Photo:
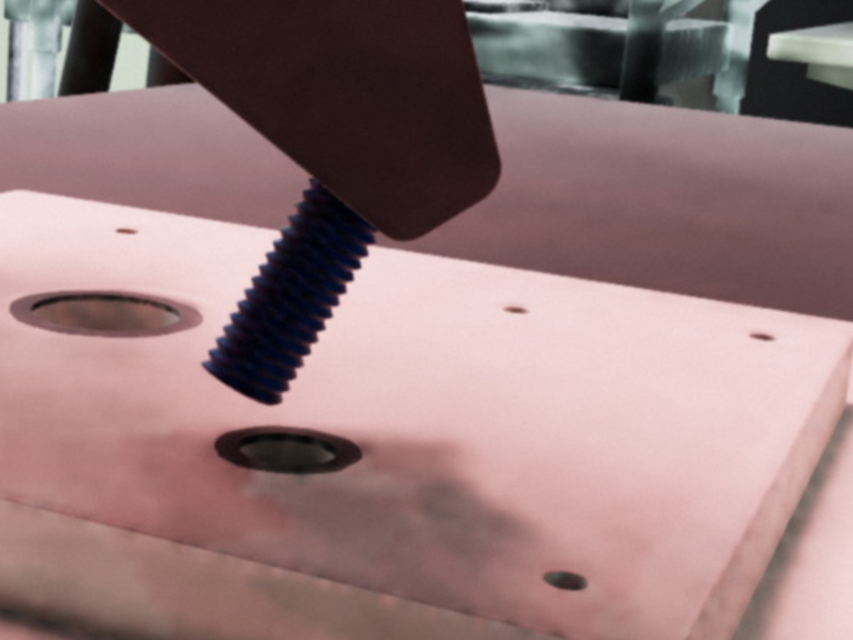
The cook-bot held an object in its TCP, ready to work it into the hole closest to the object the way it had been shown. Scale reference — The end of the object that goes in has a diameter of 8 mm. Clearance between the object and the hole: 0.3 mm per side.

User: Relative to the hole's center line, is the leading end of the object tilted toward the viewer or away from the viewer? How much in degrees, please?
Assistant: Toward, 5 deg
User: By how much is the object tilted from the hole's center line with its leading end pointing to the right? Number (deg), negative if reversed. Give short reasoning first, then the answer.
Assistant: Leading end at (240, 384)
10 mm back along its center line: (296, 289)
If it were straight, that would be at (248, 276)
The difference has a component of 49.3 px to the right
At about 11.25 px/mm, that's 49.3 / 11.25 = 4.4 mm
Its tail end leans asin(4.4 / 10) = 26° that way, so its leading end points to the left
So: -26
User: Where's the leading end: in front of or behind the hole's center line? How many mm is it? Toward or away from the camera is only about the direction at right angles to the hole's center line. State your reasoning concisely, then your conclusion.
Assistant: Leading end at (240, 384), hole at (287, 448)
Gap along the axis ≈ 4.4 mm
Pushed straight in, it lands at (237, 431)
Its miss has a component of 13.7 px away from the viewer
Scale that way ≈ 3.5 px/mm
Offset = 13.7 / 3.5 = 3.9 mm
So: Behind, 3.9 mm
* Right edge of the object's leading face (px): (279, 407)
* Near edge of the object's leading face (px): (240, 394)
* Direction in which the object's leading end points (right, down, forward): [-0.50, 0.86, 0.09]
